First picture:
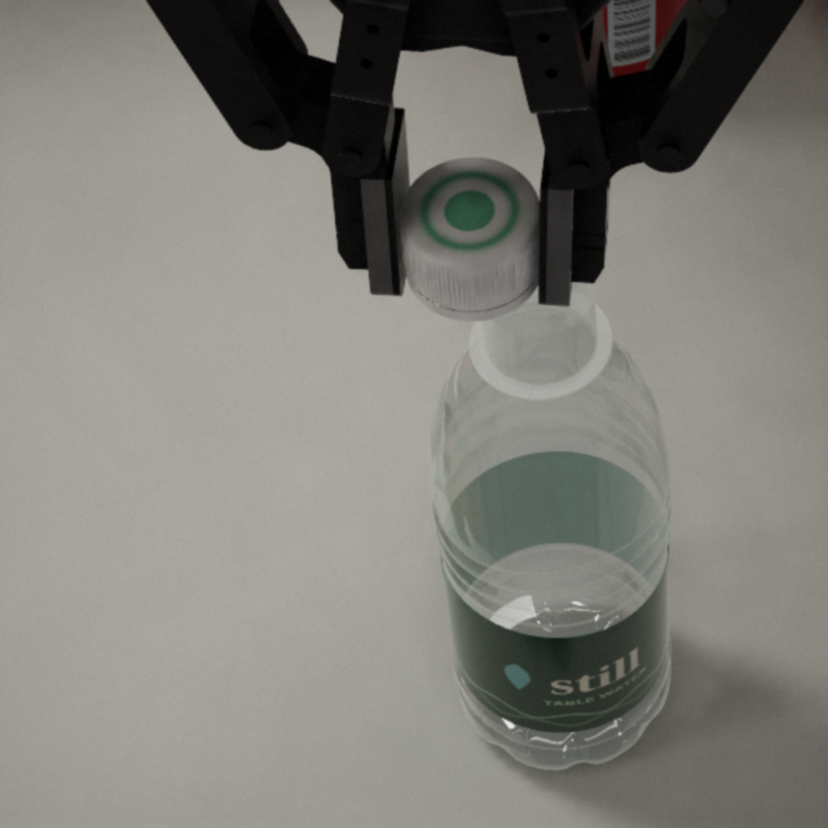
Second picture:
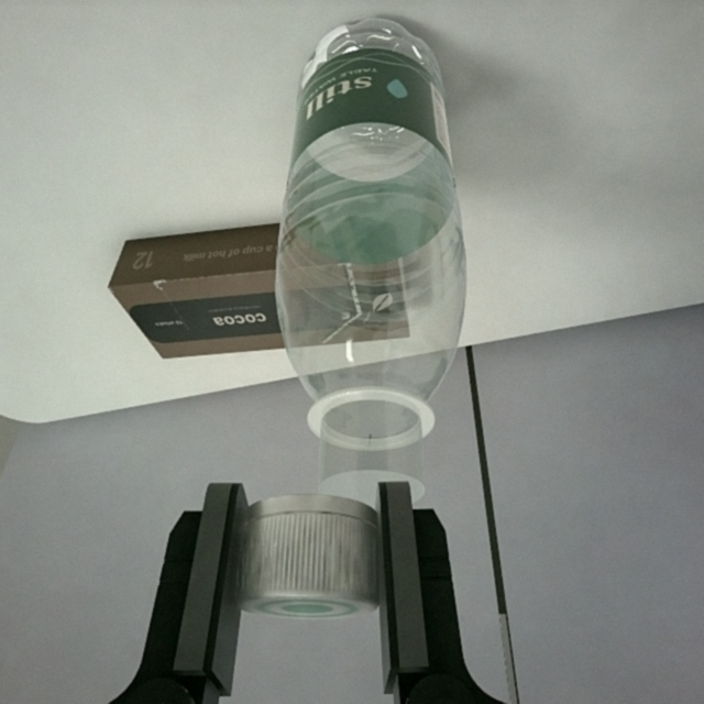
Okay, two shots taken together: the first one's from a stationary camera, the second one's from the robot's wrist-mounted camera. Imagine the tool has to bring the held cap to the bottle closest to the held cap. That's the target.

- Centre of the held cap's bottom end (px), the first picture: (474, 265)
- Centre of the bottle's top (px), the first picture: (537, 290)
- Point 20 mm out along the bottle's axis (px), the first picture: (534, 233)
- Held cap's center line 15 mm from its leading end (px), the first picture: (470, 223)
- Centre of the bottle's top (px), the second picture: (371, 491)
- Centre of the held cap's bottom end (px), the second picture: (312, 515)
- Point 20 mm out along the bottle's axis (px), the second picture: (371, 581)
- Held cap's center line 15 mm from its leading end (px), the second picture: (308, 585)
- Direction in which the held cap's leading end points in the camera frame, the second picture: [0.01, -0.83, 0.55]
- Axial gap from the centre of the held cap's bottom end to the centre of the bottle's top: 6.3 mm
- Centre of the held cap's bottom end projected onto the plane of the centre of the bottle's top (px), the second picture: (313, 489)
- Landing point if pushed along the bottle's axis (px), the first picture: (476, 283)
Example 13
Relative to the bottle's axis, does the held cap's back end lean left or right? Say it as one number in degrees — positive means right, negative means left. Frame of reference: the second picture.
0
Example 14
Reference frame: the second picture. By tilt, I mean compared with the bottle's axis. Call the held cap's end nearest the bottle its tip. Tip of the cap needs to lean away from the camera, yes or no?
Yes
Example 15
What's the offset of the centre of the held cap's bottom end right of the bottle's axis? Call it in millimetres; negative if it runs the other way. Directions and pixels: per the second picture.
-13.5
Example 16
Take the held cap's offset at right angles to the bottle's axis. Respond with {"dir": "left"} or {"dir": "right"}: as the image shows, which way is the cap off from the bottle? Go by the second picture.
{"dir": "left"}
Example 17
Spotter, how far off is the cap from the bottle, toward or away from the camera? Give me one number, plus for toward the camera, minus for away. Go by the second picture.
+1.1 mm
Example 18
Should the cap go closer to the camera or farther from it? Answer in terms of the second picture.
Farther
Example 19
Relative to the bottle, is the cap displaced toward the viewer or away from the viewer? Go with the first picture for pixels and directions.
Away from the viewer
